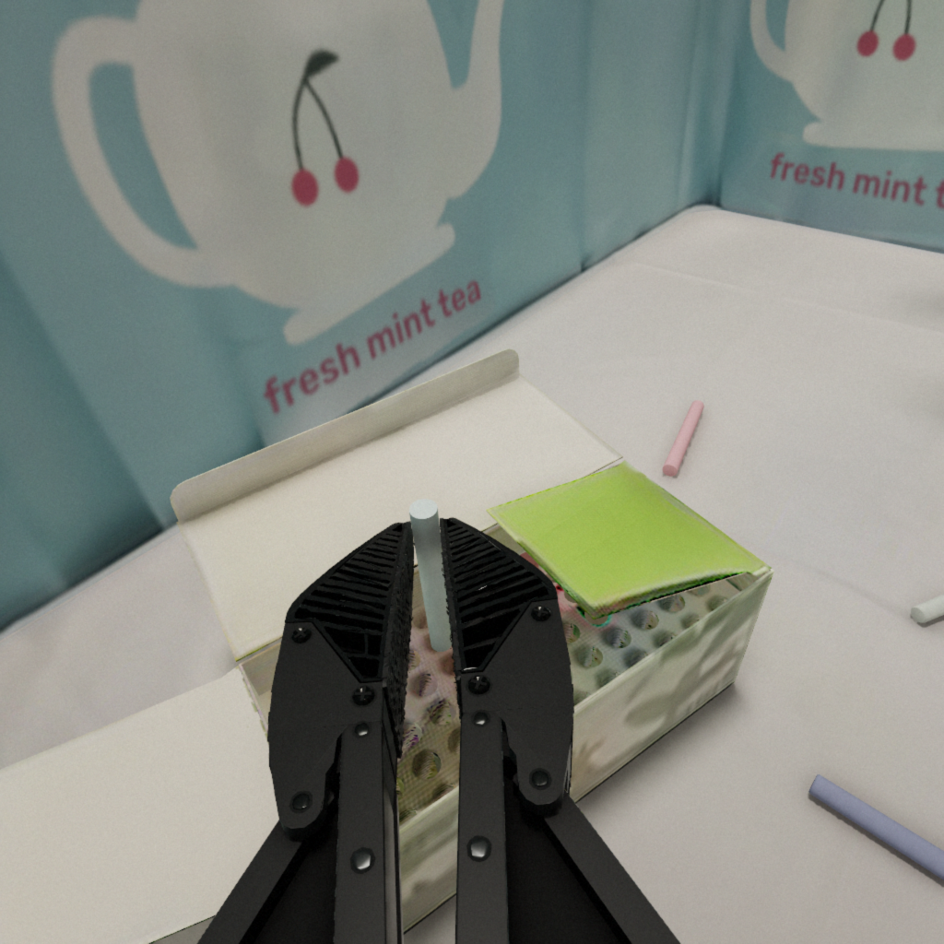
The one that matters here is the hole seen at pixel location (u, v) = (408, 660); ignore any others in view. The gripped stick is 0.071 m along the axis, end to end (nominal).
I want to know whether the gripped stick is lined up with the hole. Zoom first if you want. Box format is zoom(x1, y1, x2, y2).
zoom(360, 550, 500, 690)
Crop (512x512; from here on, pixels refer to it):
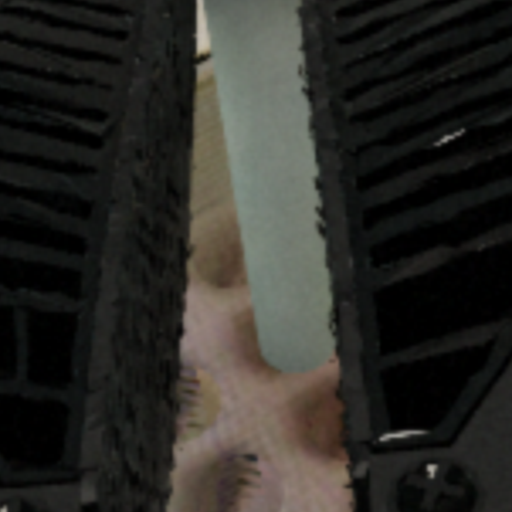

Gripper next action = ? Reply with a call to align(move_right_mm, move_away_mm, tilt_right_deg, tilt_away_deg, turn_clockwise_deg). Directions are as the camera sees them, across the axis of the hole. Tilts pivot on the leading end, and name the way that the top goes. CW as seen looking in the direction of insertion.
align(-13.0, -3.2, -2, 1, 0)
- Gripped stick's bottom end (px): (298, 342)
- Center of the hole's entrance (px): (177, 404)
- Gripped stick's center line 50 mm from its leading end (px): (253, 14)
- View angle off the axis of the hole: 34°

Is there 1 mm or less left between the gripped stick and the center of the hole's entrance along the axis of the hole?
Yes
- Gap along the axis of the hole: 0.6 mm
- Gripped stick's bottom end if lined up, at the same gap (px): (177, 400)
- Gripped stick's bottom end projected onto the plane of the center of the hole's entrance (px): (299, 345)
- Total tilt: 2°
